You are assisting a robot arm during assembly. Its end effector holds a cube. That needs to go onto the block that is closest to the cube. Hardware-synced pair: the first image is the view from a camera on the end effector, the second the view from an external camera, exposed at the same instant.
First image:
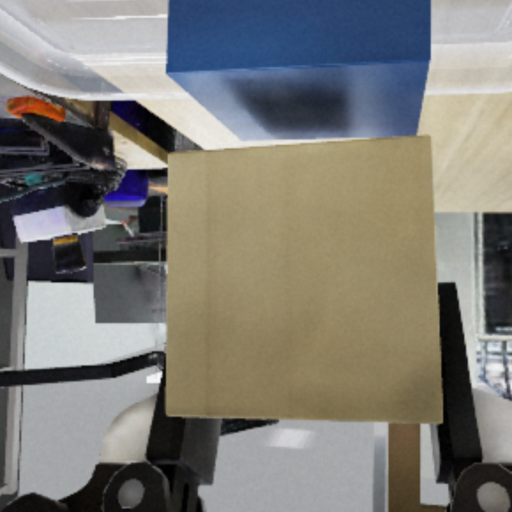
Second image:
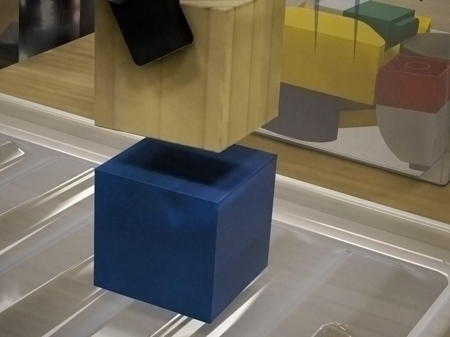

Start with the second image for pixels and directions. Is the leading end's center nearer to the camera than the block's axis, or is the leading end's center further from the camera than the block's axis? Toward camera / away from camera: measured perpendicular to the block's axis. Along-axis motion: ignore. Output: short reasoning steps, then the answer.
The second image: leading end at [188, 121], block at [188, 161]
The first image: leading end at [313, 174], block at [312, 111]
Let g be the gap along the axis, d the offset away from the second image's camera, and s the offset to the right in the second image
s ≈ -0.8 mm
In the second image it looks 15.1 mm out along the axis: 0.91 g + 0.41 d = 15.1
In the first image it looks 0.6 mm across the axis (right is positive): 0.8 d + 0.6 s = 0.6
Solving: g = 16.0 mm, d = 1.4 mm
So: further

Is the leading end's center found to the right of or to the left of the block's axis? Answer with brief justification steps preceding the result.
Leading end at [188, 121], block at [188, 161]
Gap along the axis ≈ 15.9 mm
Pushed straight on, it lands at [186, 159]
Its miss has a component of 2.0 px to the left
Scale that way ≈ 2.6 px/mm
Offset = 2.0 / 2.6 = 0.8 mm
So: left

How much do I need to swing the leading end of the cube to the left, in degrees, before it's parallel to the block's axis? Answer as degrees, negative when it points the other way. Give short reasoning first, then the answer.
Leading end at [188, 121]
30 mm back along its center line: [191, 44]
If it were straight, that would be at [192, 45]
The difference has a component of 1.0 px to the left
At about 2.72 px/mm, that's 1.0 / 2.72 = 0.4 mm
Its back end leans asin(0.4 / 30) = 1° that way, so its leading end points to the right
So: +1

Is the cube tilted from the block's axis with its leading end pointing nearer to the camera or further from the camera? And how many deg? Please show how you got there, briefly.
If it were straight, the cube would be seen about 68° from end-on
It's seen about 72° from end-on
Its back end leans 72 - 68 = 4° further from the camera, so its leading end points nearer to the camera
So: 4° nearer

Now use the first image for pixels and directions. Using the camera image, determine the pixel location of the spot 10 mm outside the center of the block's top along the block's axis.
[311, 151]

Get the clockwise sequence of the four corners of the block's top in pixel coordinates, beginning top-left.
[163, 73], [432, 59], [418, 137], [240, 141]

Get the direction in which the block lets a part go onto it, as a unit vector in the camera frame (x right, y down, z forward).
[0.02, -1.00, 0.05]

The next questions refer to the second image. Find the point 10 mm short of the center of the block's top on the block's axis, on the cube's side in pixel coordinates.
[189, 137]

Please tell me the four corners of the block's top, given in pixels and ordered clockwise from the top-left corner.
[93, 168], [163, 125], [278, 154], [218, 203]

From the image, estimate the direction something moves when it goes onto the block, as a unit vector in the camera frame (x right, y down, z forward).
[-0.06, 0.91, 0.41]

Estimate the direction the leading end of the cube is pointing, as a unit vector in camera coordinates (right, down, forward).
[-0.05, 0.93, 0.36]

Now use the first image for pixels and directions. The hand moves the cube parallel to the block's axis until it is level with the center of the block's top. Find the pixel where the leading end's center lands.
[315, 109]

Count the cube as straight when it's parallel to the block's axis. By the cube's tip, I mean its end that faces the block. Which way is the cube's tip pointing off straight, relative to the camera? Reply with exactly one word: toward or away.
away

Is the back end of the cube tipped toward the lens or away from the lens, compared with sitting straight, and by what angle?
Toward the lens, 3°

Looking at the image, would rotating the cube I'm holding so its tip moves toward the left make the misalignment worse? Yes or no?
Yes
